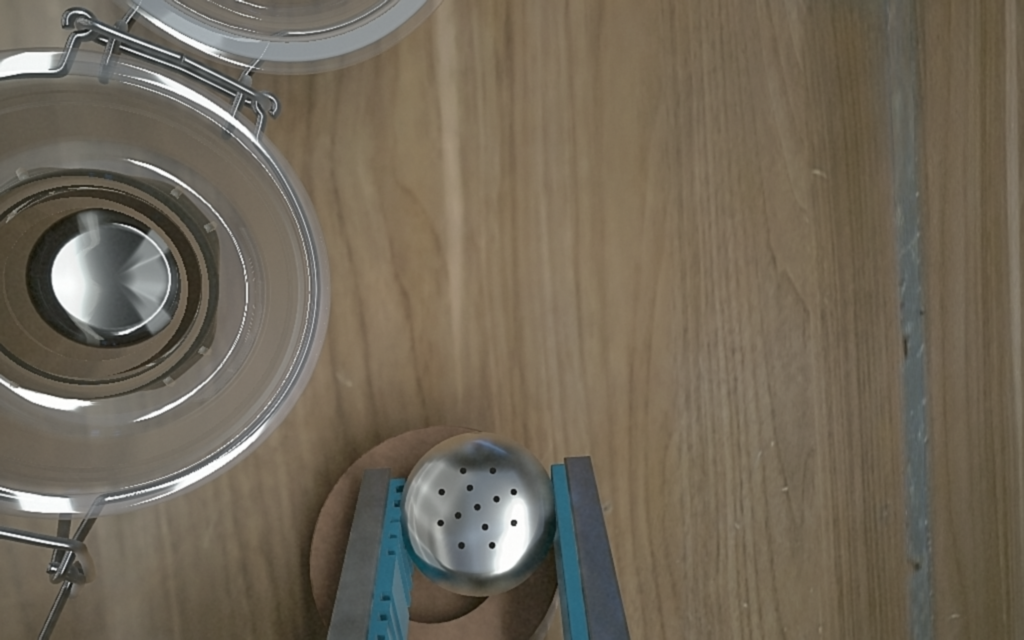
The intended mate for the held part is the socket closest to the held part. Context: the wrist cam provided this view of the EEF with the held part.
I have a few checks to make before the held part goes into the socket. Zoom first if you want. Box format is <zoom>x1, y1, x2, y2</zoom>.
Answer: <zoom>250, 220, 670, 640</zoom>
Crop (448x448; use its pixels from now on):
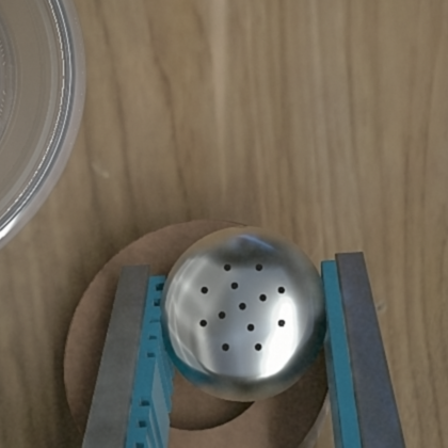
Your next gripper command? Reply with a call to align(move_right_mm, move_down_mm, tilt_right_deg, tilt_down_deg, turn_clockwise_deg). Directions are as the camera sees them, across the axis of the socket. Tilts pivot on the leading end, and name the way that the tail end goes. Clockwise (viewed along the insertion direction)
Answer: align(-11.5, 3.8, -3, -8, 0)
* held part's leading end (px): [246, 318]
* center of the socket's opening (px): [198, 345]
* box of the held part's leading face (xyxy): [168, 241, 323, 401]
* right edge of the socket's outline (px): [276, 344]
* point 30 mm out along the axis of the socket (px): [175, 309]
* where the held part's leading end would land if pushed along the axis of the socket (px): [249, 327]
